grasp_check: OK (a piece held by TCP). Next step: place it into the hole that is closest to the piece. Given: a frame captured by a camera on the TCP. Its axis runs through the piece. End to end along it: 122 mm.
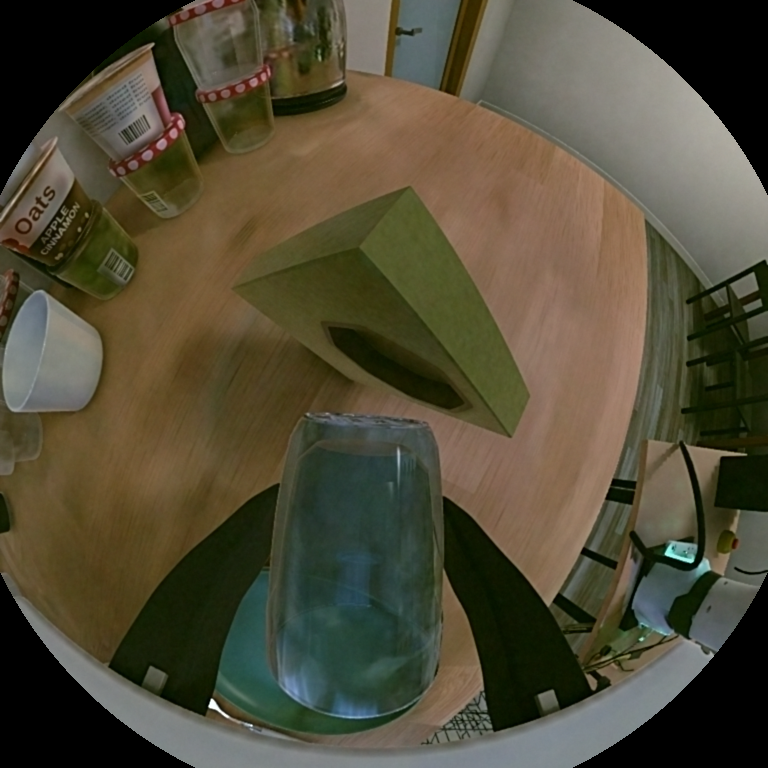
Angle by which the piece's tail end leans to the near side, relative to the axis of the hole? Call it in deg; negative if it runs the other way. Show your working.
If it were straight, the piece would be seen about 87° from end-on
It's seen about 94° from end-on
Its tail end leans 94 - 87 = 7° to the far side, so its leading end points to the near side
=> -7

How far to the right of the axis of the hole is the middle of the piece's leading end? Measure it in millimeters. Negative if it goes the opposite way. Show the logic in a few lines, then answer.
Leading end at (365, 417), hole at (393, 371)
Gap along the axis ≈ 20.6 mm
Pushed straight in, it lands at (392, 371)
Its miss has a component of 1.0 px left
Scale that way ≈ 2.6 px/mm
Offset = 1.0 / 2.6 = 0.4 mm
=> -0.4

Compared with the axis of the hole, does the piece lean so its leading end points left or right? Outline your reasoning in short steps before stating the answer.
Leading end at (365, 417)
50 mm back along its center line: (358, 538)
If it were straight, that would be at (301, 527)
The difference has a component of 56.0 px right
At about 2.53 px/mm, that's 56.0 / 2.53 = 22.1 mm
Its tail end leans asin(22.1 / 50) = 26° that way, so its leading end points left
=> left

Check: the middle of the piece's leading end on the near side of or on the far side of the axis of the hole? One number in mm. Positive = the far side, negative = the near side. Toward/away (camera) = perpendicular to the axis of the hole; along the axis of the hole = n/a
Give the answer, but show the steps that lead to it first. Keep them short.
Leading end at (365, 417), hole at (393, 371)
Gap along the axis ≈ 20.6 mm
Pushed straight in, it lands at (392, 371)
Its miss has a component of 0.4 px to the far side
Scale that way ≈ 0.59 px/mm
Offset = 0.4 / 0.59 = 0.7 mm
=> 0.7
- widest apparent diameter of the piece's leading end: 128 px
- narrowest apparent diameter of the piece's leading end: 9 px
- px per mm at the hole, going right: 2.6
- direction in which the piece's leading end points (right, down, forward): [0.07, -1.00, 0.05]
